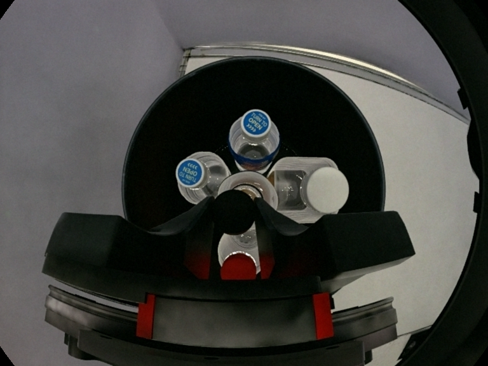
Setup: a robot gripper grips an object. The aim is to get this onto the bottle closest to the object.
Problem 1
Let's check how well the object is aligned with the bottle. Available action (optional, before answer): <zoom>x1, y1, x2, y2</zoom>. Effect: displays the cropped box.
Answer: <zoom>190, 160, 290, 260</zoom>
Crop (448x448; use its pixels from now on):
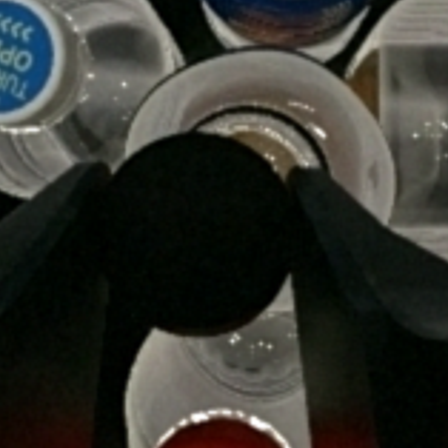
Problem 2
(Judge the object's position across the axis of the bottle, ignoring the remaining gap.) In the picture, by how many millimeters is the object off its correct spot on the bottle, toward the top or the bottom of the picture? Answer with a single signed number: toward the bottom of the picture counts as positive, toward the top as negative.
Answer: +7 mm
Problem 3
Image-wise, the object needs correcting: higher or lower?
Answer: Higher
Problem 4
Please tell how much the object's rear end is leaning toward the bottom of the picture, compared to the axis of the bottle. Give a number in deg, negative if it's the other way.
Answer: -19
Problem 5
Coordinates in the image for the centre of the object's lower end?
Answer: [197, 242]
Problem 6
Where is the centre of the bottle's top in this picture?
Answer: [243, 193]
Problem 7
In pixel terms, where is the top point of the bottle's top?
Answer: [243, 120]
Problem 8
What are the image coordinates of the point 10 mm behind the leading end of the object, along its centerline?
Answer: [195, 228]
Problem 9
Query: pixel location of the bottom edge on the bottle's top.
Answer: [243, 266]
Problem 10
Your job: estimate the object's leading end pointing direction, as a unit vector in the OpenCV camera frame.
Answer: [-0.02, 0.36, 0.93]
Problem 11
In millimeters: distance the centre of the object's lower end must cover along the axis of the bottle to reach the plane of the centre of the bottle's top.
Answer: Unclear when looking along the axis: about 2 to 18 mm. A side view would settle it.
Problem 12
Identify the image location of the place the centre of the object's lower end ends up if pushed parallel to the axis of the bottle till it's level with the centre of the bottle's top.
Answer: [206, 233]
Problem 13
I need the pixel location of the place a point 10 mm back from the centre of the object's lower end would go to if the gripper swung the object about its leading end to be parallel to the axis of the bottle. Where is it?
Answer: [189, 250]
